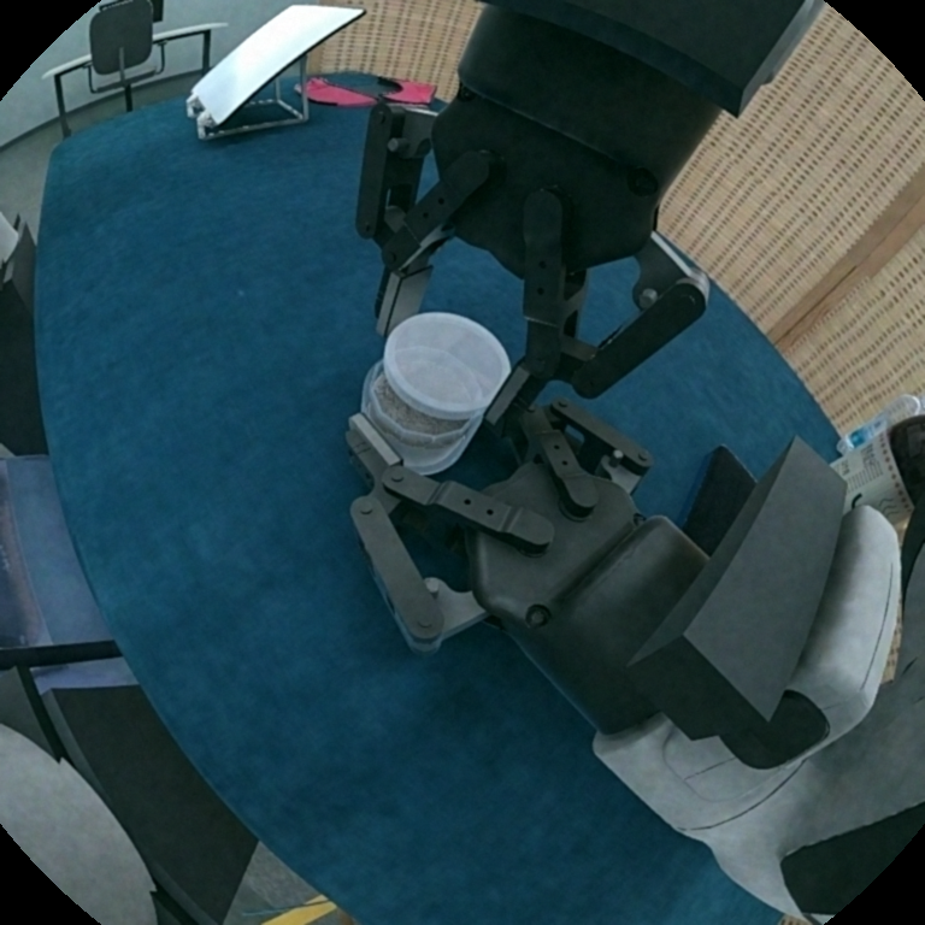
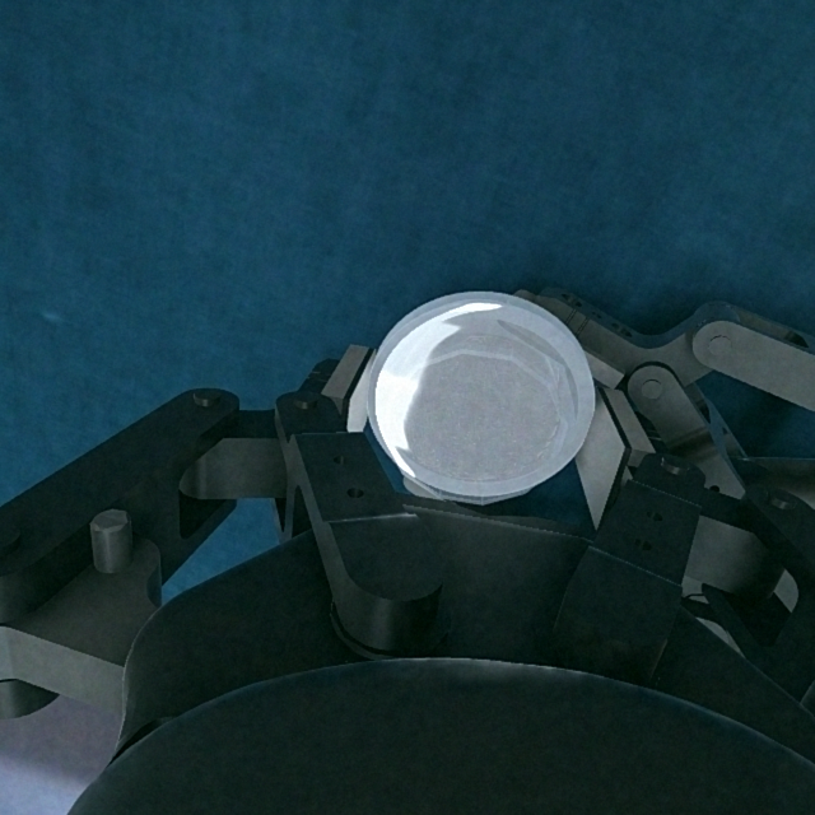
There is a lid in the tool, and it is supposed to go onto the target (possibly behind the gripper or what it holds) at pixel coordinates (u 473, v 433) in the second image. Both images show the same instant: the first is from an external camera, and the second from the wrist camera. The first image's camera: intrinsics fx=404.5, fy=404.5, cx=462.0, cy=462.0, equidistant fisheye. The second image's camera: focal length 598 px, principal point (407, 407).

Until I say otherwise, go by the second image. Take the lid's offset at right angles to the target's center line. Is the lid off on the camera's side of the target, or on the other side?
the camera's side
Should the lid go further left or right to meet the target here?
left
